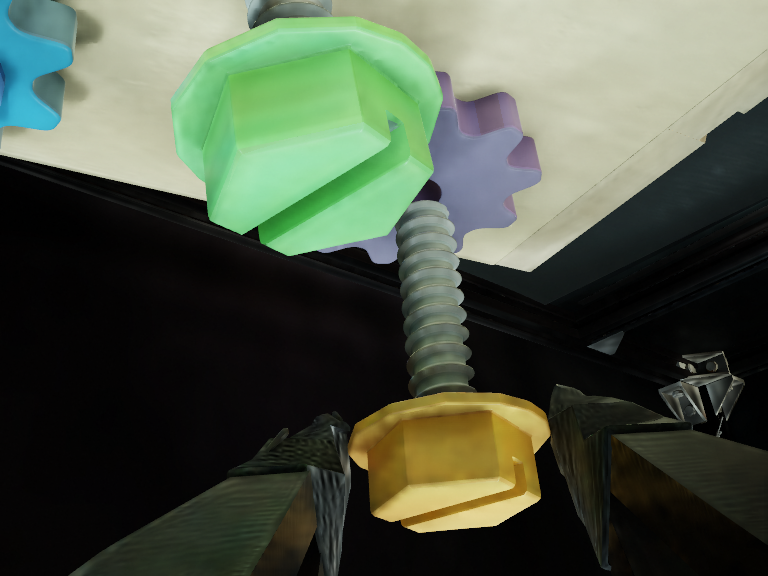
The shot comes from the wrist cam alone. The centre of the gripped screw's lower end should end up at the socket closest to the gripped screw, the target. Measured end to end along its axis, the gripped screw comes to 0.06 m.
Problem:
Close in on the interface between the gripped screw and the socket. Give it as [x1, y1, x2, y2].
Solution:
[280, 80, 620, 420]
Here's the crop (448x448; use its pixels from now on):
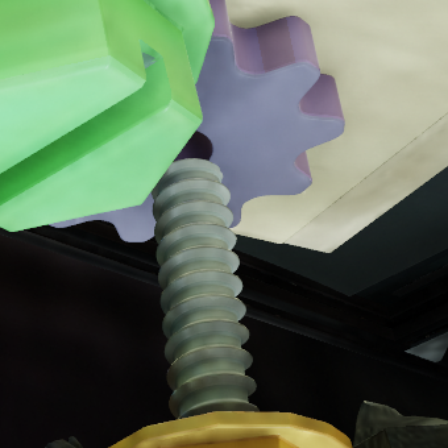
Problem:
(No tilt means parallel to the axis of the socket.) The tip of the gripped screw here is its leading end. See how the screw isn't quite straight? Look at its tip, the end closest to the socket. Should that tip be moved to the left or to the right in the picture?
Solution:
Left
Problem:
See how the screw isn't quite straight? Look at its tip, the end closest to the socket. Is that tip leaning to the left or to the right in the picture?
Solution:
Right
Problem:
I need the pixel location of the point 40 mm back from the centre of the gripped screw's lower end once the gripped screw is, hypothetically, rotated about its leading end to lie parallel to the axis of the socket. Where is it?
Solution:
(222, 426)
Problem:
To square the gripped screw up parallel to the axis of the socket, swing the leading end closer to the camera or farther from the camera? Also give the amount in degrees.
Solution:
Closer, 5°
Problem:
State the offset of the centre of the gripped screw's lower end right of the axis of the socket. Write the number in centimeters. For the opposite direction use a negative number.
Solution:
0.20
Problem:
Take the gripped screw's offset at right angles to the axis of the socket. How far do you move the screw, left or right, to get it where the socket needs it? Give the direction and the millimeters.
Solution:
2.0 mm left
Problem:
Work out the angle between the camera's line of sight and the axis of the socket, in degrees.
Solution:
56°
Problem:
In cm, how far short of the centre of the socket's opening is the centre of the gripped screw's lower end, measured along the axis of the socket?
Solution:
0.49 cm
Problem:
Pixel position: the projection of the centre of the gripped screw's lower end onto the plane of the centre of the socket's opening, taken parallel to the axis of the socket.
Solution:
(182, 151)
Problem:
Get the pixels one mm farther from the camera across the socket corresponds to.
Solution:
3.7
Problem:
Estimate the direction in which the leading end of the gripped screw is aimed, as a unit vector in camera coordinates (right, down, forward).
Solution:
[-0.06, -0.84, 0.54]
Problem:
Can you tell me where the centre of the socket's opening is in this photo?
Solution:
(169, 154)
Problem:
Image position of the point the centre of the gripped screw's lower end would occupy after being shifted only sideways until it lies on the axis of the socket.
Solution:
(173, 180)
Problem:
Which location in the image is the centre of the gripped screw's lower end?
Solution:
(186, 178)
